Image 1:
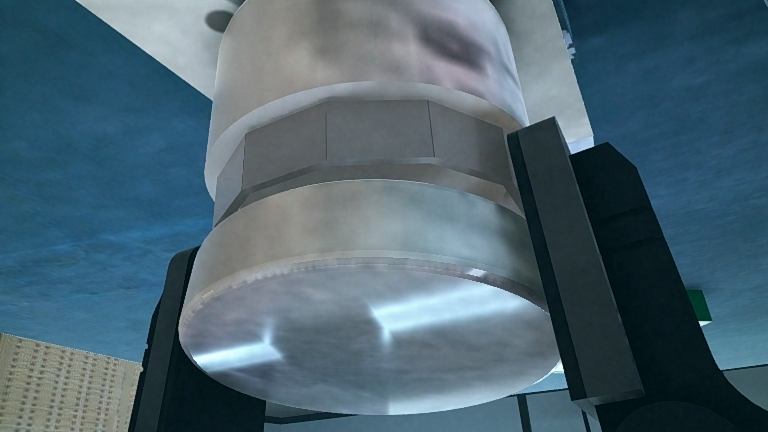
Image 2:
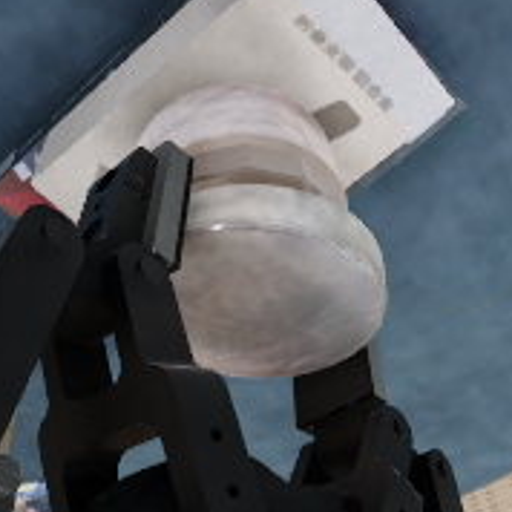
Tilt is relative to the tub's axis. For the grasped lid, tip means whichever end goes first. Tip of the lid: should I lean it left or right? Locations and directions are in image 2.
Left.
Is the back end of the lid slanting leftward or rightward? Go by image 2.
It slants leftward.
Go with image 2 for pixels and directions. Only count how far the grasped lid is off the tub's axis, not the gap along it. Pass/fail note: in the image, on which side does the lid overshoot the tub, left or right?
Right
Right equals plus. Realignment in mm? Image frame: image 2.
-3.2 mm
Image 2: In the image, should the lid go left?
Yes
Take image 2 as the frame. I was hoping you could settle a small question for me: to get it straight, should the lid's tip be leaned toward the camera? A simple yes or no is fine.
No
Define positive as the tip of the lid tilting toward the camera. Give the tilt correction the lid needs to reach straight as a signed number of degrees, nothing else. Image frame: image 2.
-5
